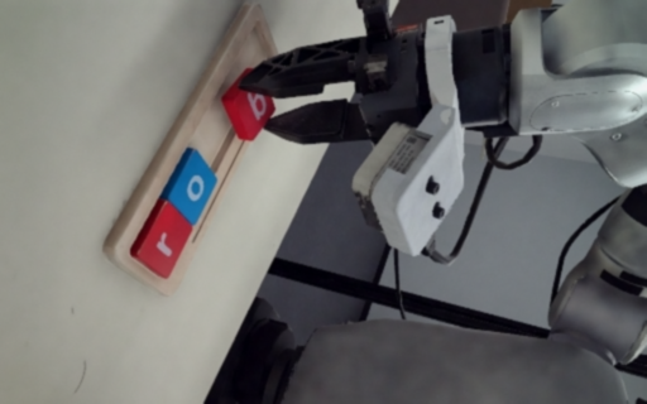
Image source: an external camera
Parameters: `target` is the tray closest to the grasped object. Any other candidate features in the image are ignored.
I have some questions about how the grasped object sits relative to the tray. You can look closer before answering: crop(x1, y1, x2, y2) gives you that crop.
crop(110, 0, 450, 340)
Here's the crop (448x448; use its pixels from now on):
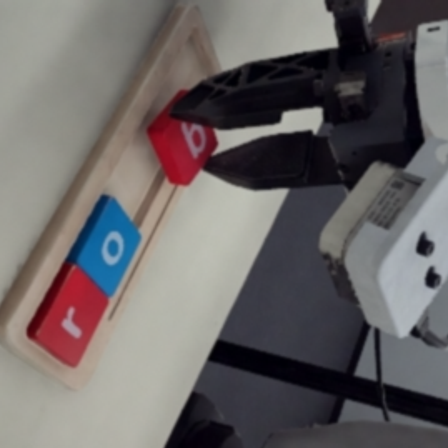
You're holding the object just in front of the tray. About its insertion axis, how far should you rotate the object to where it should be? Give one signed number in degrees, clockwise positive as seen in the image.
-11°
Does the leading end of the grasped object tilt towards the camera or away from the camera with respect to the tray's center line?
away
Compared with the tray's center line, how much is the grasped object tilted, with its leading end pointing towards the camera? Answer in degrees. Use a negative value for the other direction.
-6
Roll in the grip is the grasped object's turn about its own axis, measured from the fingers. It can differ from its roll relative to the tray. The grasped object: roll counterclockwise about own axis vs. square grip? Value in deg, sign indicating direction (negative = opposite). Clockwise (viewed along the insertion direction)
-9
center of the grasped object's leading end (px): (176, 137)
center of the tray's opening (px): (166, 127)
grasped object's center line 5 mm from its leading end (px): (185, 138)
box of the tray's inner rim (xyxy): [102, 23, 216, 236]
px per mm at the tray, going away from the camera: 1.2
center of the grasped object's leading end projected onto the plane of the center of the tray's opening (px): (167, 135)
